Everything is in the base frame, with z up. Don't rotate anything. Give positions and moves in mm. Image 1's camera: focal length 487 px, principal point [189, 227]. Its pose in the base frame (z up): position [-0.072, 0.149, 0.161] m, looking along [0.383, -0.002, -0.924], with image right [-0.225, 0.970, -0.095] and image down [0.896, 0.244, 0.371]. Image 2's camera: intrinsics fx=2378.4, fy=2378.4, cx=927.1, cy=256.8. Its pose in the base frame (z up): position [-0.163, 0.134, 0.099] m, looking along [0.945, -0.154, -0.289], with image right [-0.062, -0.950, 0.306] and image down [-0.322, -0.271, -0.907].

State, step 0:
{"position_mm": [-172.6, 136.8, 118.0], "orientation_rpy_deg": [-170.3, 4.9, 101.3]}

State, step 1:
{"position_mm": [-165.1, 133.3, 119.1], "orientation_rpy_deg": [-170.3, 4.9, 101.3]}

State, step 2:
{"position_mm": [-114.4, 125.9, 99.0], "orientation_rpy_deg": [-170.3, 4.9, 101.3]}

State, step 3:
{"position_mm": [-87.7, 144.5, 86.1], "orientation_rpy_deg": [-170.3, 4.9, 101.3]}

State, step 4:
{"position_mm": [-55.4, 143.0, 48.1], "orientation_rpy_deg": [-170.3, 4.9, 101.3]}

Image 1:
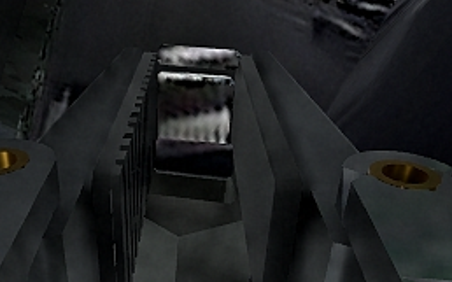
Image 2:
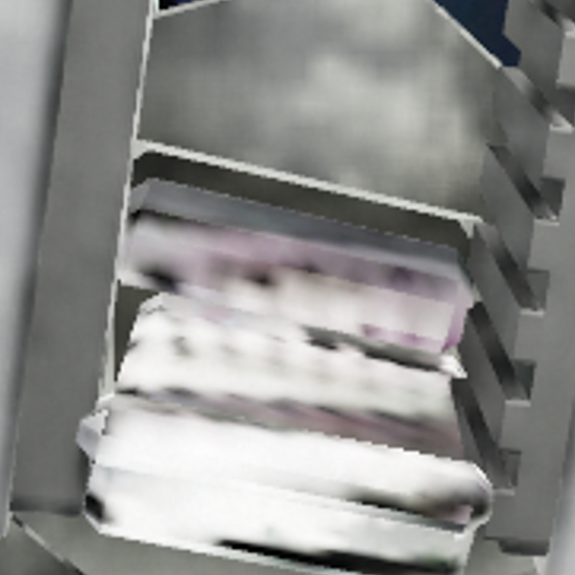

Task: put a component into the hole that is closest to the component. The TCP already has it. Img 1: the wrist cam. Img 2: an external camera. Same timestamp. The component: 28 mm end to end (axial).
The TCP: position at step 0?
[-172.6, 136.8, 118.0]
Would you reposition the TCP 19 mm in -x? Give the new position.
[-74.4, 143.0, 48.1]
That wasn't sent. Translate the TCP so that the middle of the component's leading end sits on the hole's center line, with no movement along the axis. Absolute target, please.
[-55.5, 142.8, 47.8]
